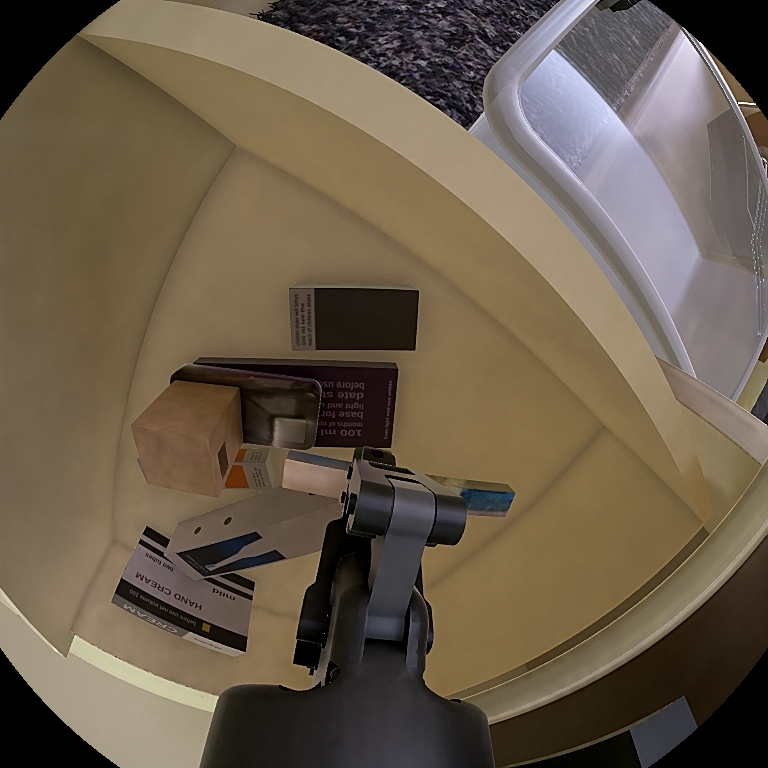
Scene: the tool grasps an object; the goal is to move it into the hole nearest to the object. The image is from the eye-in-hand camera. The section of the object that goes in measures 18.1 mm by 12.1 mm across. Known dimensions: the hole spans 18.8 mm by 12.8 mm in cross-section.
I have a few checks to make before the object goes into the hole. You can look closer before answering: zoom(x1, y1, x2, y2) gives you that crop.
zoom(180, 400, 360, 580)
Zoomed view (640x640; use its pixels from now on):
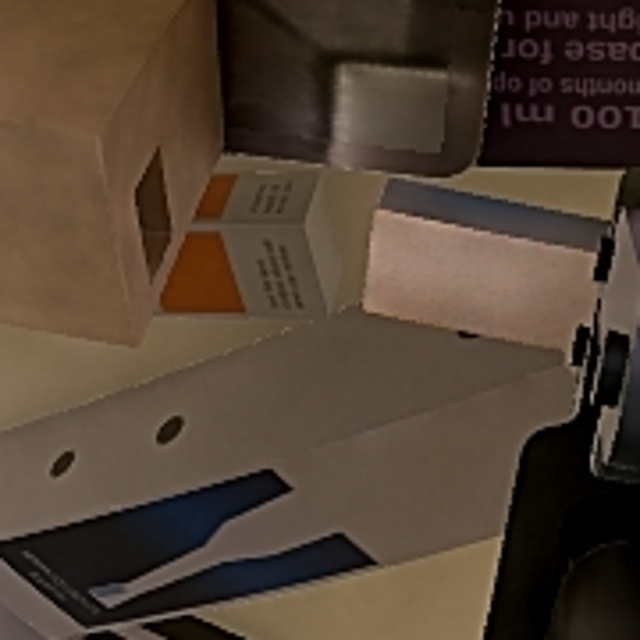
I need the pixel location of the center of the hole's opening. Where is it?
(154, 215)
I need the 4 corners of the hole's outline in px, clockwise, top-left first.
(159, 142), (172, 236), (150, 287), (133, 192)
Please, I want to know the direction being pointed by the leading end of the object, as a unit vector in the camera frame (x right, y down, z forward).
[-0.97, -0.21, -0.14]
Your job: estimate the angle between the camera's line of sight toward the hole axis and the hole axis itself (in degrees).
72°
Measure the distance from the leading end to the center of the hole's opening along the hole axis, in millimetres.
35.6 mm
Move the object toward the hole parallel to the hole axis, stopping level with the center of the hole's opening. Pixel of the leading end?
(153, 215)
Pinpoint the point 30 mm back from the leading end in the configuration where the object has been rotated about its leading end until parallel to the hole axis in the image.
(571, 259)
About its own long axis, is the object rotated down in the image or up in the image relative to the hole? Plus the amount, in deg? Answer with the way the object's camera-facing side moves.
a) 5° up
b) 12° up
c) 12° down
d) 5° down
b
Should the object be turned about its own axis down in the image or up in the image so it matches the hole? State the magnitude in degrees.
Down, 12°
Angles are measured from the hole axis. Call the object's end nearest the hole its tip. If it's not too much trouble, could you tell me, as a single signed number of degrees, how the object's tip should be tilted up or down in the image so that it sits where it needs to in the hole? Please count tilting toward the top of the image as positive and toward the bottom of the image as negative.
-7°
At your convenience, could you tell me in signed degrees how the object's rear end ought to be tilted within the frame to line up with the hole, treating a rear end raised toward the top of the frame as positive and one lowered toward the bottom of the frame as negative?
+7°
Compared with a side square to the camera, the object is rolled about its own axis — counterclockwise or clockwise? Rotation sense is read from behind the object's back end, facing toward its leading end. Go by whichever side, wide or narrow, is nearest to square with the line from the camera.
Counterclockwise
